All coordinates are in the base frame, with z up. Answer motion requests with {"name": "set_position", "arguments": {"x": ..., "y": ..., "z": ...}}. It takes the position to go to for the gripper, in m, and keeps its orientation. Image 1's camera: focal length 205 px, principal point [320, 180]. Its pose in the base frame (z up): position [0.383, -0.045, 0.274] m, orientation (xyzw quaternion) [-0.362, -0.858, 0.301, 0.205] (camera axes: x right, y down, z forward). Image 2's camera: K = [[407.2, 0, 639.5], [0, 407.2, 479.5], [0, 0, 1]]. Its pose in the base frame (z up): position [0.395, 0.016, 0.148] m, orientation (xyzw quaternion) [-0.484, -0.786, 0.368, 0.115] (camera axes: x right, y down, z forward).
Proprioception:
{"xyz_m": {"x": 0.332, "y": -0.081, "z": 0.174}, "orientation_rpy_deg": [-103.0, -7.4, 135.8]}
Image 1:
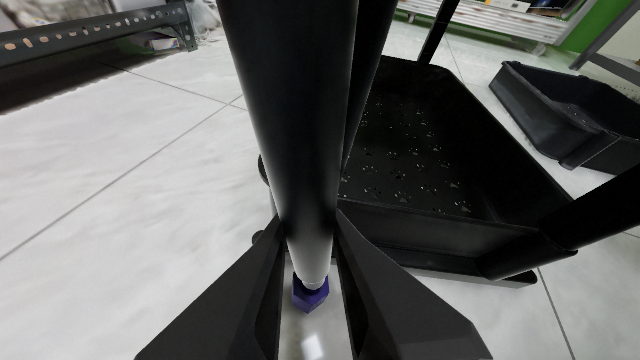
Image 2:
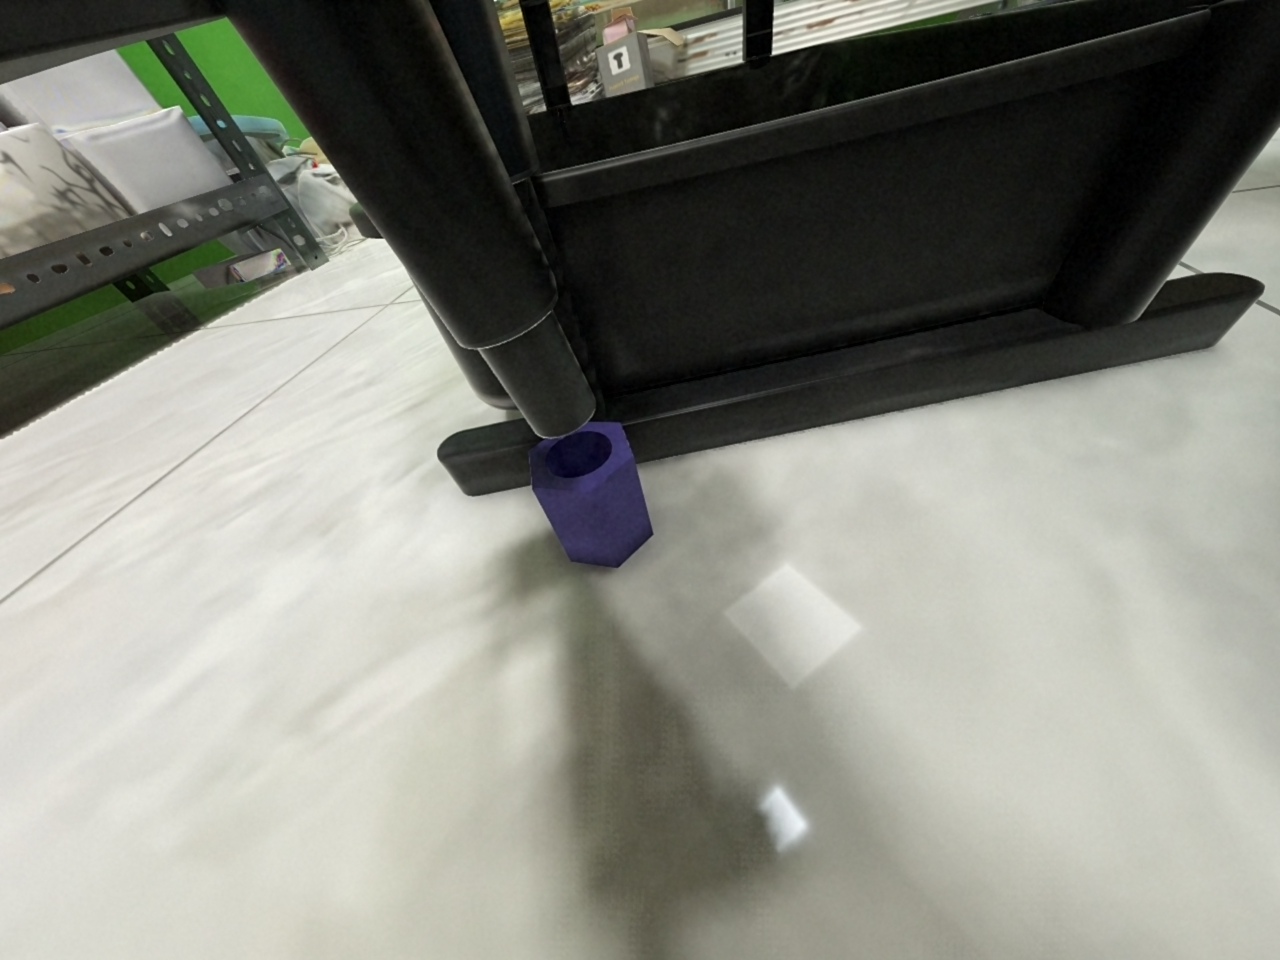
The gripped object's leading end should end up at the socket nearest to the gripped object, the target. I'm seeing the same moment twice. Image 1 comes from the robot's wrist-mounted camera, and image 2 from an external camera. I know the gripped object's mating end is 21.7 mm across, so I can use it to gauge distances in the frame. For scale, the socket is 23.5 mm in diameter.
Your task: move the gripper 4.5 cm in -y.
{"name": "set_position", "arguments": {"x": 0.332, "y": -0.126, "z": 0.174}}
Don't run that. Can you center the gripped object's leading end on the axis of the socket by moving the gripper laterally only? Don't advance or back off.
{"name": "set_position", "arguments": {"x": 0.332, "y": -0.081, "z": 0.174}}
